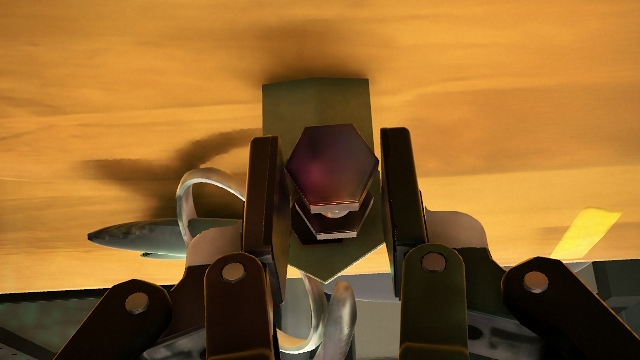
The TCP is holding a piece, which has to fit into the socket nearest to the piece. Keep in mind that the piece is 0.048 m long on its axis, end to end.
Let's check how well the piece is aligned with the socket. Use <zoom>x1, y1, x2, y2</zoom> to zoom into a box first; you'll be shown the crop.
<zoom>210, 100, 420, 310</zoom>
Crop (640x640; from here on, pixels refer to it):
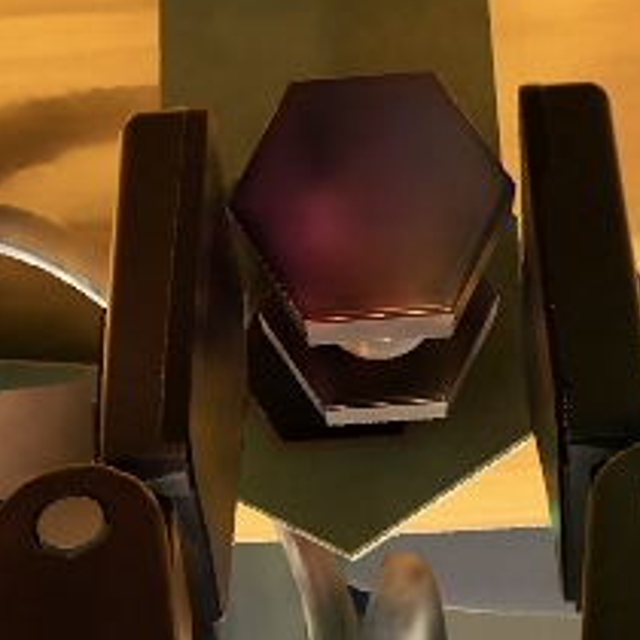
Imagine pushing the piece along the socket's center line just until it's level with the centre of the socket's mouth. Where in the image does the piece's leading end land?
(380, 328)
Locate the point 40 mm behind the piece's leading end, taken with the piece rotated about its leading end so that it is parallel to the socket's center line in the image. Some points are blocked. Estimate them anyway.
(376, 266)
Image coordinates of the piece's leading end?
(380, 324)
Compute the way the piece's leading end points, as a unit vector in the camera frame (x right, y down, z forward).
[0.04, 0.25, 0.97]
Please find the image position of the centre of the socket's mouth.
(336, 336)
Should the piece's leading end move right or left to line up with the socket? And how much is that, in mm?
Left, 4.4 mm
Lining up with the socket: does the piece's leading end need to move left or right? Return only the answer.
Left
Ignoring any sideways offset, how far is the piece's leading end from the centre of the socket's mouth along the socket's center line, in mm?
Hard to tell from nearly end-on: about 0 to 9 mm. A look from the side would help.
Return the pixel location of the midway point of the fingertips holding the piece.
(372, 186)
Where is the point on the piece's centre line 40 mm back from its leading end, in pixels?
(372, 219)
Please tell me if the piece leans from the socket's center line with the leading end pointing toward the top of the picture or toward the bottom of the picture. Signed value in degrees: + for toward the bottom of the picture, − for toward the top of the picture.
+6
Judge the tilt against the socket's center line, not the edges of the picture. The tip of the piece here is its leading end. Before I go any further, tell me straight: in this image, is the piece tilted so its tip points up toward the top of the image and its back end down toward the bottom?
No
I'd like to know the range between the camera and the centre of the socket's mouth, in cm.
22.2 cm
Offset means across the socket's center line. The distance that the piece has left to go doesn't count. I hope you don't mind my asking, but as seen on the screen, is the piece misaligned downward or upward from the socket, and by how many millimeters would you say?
Upward, 0.8 mm
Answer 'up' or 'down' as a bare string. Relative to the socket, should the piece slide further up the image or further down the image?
down
